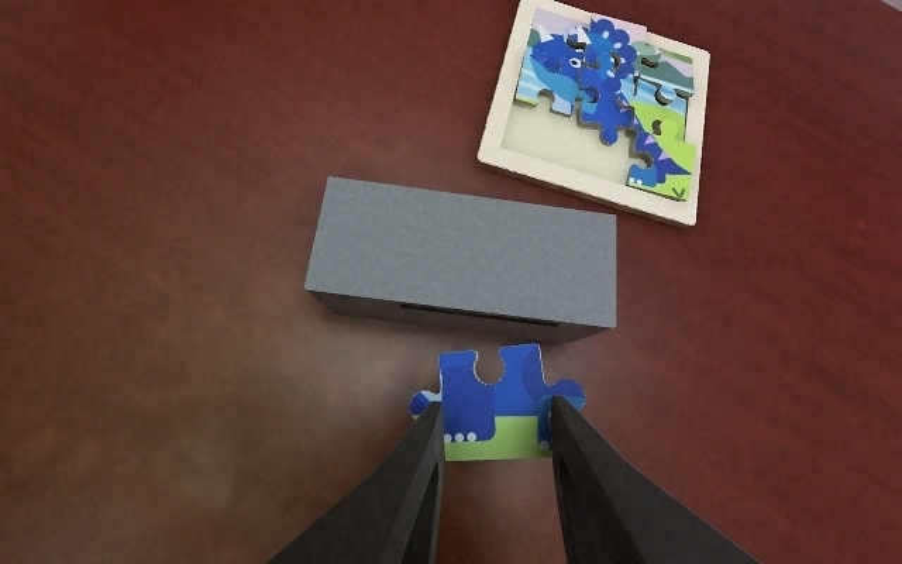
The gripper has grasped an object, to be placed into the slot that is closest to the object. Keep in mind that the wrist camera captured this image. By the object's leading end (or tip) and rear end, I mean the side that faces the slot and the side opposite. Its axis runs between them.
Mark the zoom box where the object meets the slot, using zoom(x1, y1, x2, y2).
zoom(270, 174, 660, 564)
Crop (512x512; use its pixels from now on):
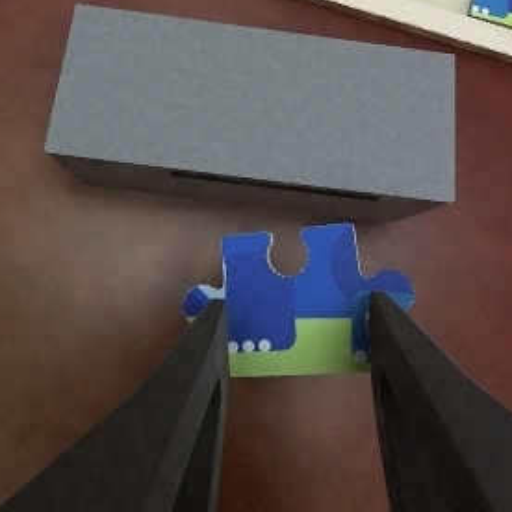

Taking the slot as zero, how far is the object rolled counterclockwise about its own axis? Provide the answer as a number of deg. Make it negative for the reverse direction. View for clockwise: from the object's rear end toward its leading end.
21

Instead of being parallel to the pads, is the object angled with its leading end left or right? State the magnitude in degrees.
5° left

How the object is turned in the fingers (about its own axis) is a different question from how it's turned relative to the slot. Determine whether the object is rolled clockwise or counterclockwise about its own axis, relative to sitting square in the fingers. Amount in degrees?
12° counterclockwise

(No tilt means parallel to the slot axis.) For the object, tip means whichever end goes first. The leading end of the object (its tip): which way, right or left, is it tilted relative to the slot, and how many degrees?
Left, 10°

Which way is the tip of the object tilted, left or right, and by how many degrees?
Left, 10 degrees

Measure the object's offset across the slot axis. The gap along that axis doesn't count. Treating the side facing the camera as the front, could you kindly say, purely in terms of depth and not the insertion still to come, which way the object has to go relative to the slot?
Toward the back

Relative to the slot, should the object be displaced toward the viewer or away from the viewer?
Away from the viewer

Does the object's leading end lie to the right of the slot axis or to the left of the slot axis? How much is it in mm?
3.4 mm right

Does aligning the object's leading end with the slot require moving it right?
no
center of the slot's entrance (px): (275, 186)
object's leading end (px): (286, 230)
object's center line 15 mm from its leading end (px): (292, 301)
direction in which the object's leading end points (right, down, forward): [-0.07, -0.95, 0.29]

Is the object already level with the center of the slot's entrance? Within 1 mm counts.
no
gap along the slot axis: 12.3 mm
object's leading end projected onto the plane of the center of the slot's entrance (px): (290, 176)
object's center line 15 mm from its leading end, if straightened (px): (279, 300)
